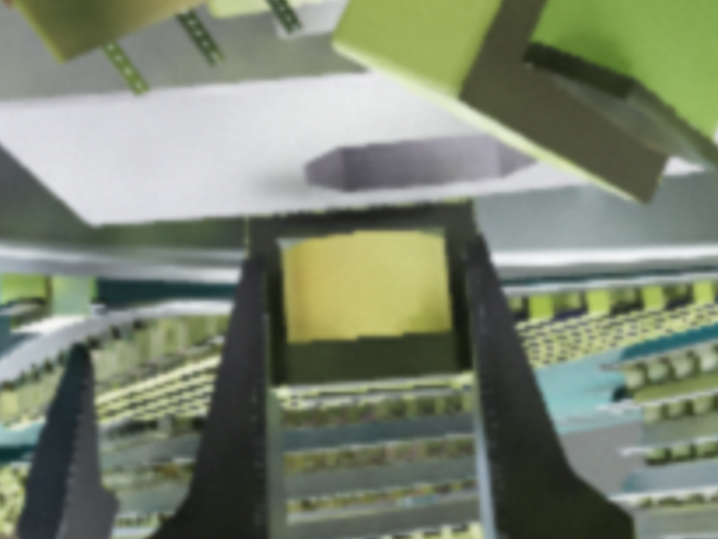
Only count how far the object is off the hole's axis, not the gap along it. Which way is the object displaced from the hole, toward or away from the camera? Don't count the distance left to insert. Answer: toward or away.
away

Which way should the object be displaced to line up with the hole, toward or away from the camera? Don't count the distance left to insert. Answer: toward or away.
toward

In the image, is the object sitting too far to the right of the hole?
No
